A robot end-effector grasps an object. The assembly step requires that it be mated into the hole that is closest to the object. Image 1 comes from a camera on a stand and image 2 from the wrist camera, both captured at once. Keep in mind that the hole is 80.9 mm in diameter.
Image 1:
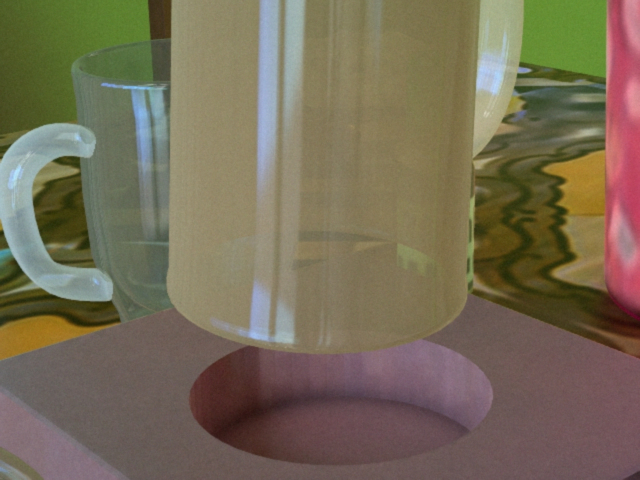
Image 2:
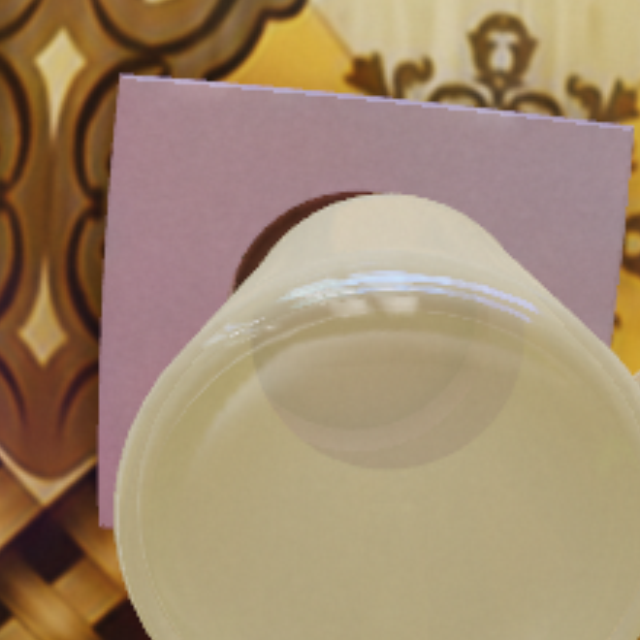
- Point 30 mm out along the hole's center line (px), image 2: (363, 346)
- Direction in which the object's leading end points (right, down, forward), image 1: [-0.03, 0.92, 0.39]
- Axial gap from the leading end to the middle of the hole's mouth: 29 mm
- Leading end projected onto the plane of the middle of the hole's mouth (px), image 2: (379, 320)
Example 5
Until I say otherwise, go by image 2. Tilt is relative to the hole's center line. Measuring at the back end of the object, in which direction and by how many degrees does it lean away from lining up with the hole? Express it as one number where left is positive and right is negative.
+5°
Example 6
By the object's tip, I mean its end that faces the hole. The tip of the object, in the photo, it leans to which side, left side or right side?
right
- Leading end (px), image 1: (317, 285)
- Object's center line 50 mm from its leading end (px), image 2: (390, 389)
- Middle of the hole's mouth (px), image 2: (358, 325)
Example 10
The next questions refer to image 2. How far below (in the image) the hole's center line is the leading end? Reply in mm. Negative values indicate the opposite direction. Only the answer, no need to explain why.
-1
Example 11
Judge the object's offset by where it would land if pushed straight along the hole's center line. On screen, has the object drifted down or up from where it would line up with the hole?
Up
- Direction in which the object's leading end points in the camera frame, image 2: [-0.03, -0.05, 1.00]
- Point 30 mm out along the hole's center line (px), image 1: (338, 286)
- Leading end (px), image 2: (387, 340)
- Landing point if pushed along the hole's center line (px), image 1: (319, 384)
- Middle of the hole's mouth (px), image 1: (340, 390)
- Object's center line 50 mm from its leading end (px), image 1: (322, 103)
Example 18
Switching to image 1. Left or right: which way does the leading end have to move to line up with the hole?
Right
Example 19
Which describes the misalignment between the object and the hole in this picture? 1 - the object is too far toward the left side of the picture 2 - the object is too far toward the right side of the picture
1
